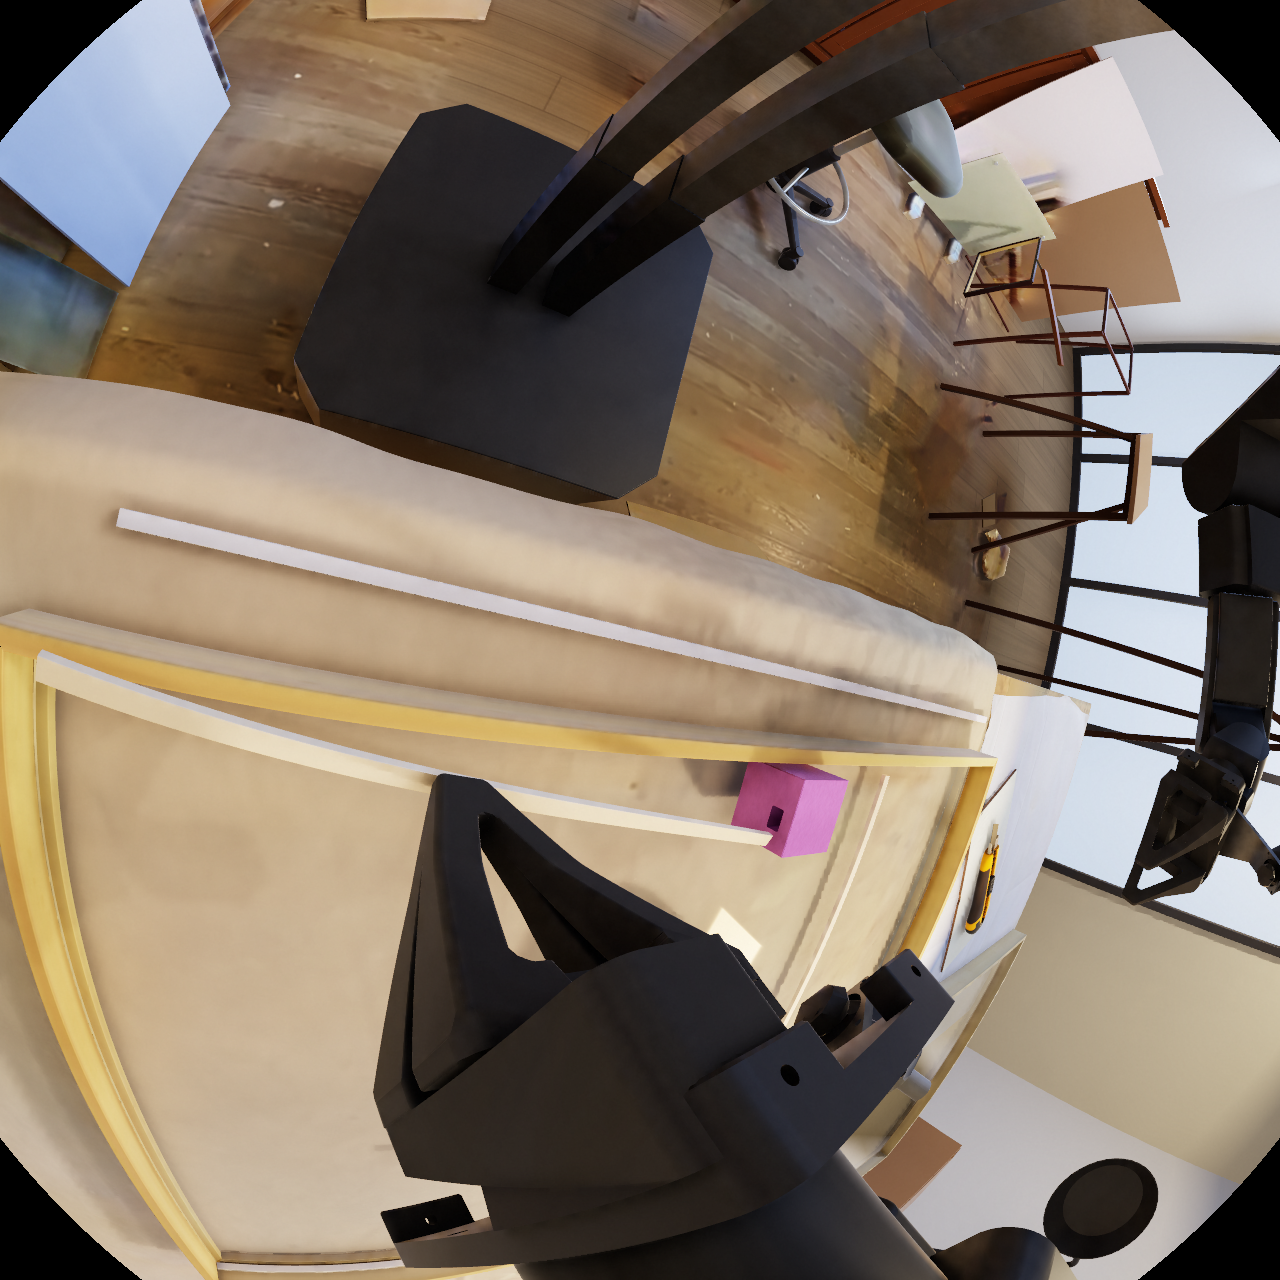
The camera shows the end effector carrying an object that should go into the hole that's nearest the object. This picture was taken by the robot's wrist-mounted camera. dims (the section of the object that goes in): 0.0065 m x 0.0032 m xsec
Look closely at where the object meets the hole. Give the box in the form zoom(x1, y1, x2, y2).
zoom(720, 780, 840, 900)
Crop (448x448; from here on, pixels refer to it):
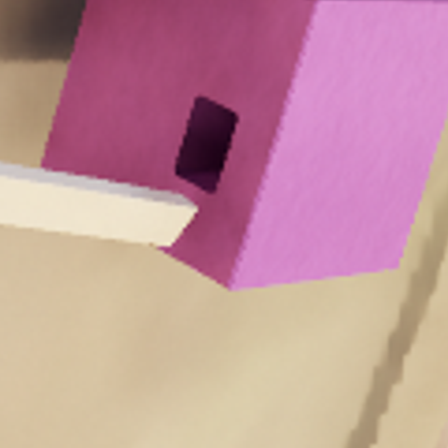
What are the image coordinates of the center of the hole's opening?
(205, 144)
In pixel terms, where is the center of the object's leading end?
(175, 220)
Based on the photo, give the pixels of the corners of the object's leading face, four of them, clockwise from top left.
(180, 192), (198, 208), (170, 248), (152, 231)
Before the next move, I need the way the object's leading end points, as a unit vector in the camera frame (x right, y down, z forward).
[0.68, 0.32, 0.66]
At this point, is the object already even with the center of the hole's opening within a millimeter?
No
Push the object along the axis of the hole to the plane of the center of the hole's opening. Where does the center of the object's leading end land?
(214, 217)
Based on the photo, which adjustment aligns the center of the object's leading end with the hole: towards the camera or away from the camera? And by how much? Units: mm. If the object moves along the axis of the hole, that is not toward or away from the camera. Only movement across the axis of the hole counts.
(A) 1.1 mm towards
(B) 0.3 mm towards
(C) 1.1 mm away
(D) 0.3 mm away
C
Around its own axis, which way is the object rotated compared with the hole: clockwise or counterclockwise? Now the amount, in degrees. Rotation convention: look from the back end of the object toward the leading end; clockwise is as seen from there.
Clockwise, 14°
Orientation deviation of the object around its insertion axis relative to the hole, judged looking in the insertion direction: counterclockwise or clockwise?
clockwise
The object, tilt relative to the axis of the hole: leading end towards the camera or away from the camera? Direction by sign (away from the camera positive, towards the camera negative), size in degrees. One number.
12
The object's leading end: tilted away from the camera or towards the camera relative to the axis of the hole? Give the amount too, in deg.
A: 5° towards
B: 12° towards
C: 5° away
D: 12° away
D
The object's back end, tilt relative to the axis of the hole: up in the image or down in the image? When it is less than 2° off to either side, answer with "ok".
Up
